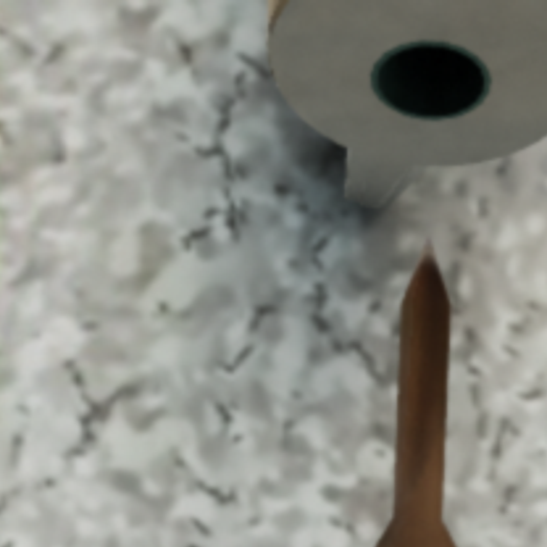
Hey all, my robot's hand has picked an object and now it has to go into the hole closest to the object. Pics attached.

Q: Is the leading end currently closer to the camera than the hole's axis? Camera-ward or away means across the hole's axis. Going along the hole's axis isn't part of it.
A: Yes

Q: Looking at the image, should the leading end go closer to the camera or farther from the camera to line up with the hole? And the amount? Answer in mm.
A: Farther, 6.0 mm
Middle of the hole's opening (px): [430, 84]
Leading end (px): [428, 233]
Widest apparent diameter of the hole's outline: 107 px
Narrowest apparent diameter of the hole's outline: 70 px
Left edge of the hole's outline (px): [376, 81]
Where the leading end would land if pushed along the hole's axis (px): [434, 44]
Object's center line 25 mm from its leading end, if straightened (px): [421, 488]
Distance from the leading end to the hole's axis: 6.0 mm
